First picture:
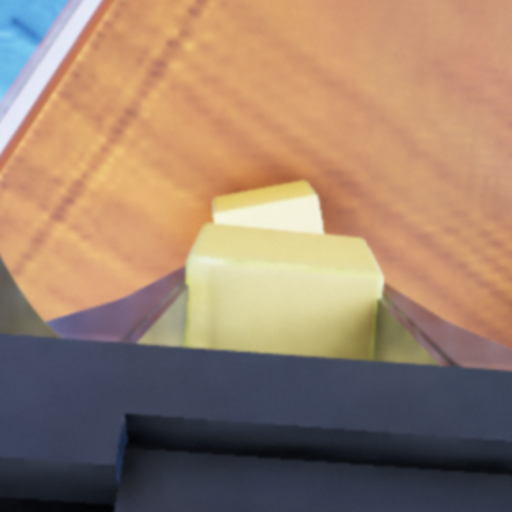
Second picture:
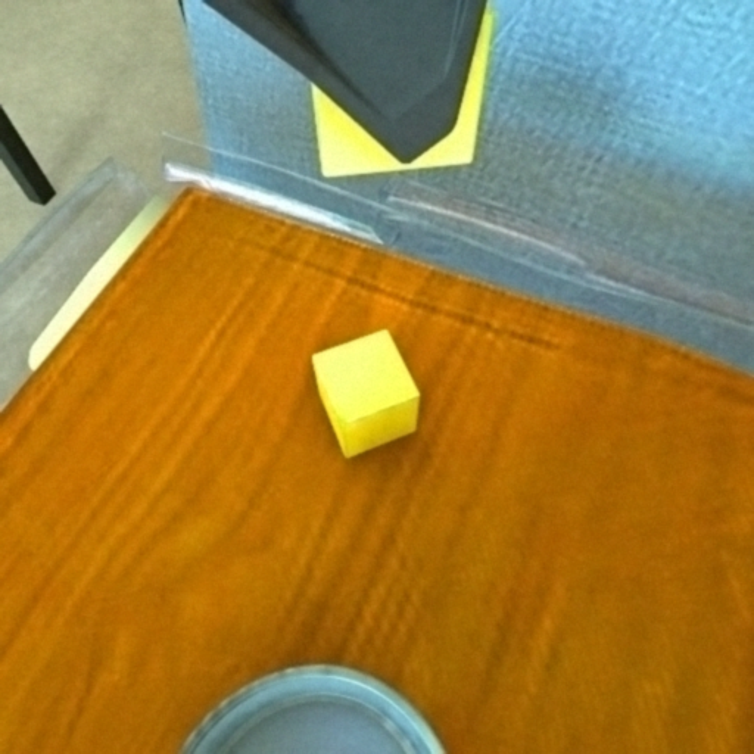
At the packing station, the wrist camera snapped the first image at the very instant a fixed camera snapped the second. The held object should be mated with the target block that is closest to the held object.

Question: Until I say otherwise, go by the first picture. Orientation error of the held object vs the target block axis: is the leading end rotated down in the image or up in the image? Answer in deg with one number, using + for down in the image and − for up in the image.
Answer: +1
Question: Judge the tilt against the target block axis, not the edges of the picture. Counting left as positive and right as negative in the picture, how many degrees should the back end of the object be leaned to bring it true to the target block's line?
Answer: -4°
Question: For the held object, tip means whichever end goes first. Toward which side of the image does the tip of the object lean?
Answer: Right
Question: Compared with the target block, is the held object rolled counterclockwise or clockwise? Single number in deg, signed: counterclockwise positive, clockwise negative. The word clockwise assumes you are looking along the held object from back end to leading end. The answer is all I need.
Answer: -15
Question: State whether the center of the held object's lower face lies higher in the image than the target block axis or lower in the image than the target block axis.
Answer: higher
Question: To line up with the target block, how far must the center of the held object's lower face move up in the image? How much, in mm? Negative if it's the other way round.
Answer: -9.5
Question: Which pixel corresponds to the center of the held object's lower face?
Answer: [277, 313]
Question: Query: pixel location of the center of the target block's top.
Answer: [274, 253]
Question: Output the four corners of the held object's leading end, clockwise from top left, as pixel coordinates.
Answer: [203, 221], [366, 235], [348, 400], [192, 388]
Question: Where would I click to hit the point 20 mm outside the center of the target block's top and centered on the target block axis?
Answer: [279, 270]
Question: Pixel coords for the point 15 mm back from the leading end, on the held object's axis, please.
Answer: [277, 337]
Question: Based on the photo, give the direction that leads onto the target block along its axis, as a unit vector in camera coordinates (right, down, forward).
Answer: [-0.07, -0.25, 0.97]
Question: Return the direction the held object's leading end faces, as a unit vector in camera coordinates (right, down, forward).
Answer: [0.00, -0.23, 0.97]
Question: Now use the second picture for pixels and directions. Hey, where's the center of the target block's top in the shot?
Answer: [365, 374]
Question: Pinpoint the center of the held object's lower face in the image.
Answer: [389, 129]
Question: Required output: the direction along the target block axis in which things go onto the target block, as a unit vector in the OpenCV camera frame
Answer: [0.01, 0.49, 0.87]
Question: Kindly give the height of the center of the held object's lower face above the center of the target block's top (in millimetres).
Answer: 92.6
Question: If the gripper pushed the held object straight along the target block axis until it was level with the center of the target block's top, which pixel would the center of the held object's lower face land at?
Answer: [388, 354]
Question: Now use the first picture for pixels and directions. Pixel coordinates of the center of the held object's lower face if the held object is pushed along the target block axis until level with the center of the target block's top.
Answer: [252, 220]
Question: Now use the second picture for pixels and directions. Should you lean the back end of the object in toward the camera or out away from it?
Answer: toward
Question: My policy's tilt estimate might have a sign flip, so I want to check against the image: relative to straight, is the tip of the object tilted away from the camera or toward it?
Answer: The tip is tilted toward the camera.
